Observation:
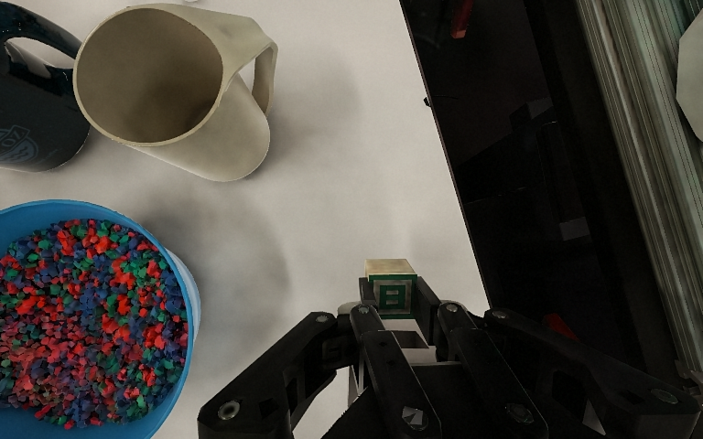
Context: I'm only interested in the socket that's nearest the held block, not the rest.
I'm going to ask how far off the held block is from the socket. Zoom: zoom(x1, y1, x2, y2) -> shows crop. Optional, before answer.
zoom(310, 230, 460, 380)
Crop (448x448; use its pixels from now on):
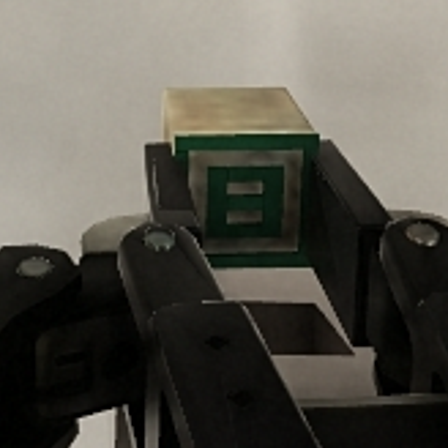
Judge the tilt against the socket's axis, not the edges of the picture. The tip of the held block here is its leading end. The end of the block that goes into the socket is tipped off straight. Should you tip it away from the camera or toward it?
toward
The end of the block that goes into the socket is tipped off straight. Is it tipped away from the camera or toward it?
away
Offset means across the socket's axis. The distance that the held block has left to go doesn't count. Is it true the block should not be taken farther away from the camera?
Yes
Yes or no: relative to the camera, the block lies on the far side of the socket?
Yes
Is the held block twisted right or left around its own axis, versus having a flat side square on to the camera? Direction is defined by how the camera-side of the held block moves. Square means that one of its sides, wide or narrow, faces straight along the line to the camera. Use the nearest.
right
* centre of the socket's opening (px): x=263, y=325
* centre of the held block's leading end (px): x=231, y=232
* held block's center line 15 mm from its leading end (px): x=233, y=167
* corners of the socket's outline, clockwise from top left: x=184, y=299, x=315, y=302, x=357, y=356, x=201, y=353
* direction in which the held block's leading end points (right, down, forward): [0.00, 0.98, 0.20]
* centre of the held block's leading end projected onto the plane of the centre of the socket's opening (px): x=229, y=314
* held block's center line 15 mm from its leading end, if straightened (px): x=232, y=161
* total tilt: 15°
